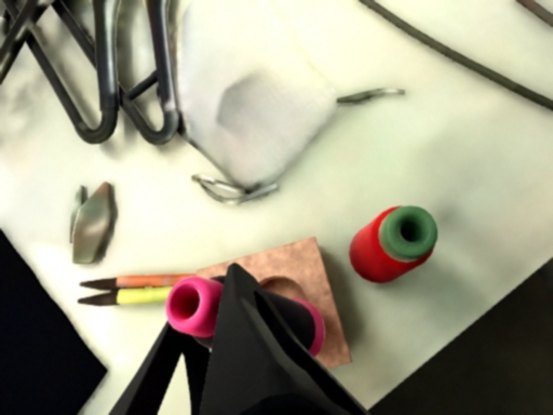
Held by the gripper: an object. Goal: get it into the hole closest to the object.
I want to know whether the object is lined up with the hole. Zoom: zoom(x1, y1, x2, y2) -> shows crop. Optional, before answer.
zoom(110, 145, 380, 415)
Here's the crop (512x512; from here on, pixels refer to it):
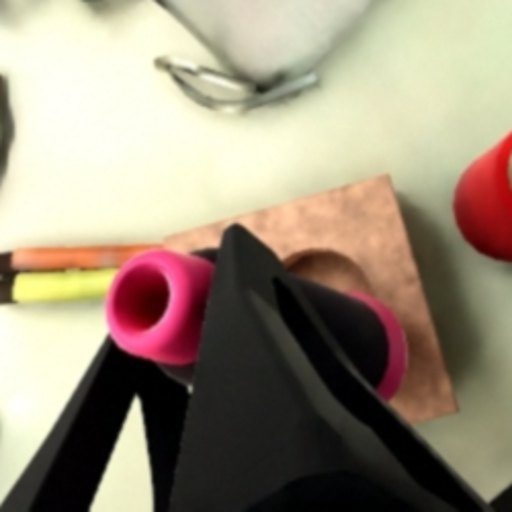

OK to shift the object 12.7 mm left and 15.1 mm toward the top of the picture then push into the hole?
No. Swing the object's rear end 16 deg right and 9 deg toward the bottom of the picture, pivoting on its leading end. Then make that move, and slide it straight in.

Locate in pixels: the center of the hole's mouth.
(316, 305)

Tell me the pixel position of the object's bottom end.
(348, 354)

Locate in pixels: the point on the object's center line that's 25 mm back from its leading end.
(319, 348)

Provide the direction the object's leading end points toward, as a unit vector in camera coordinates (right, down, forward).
[0.39, 0.37, 0.84]

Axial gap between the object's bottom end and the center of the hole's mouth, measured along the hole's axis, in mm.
Can't tell exactly when looking along the axis: about 3 to 30 mm. A look from the side would help.

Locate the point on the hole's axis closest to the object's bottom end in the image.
(310, 306)

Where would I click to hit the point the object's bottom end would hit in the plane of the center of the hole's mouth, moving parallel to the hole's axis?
(352, 350)
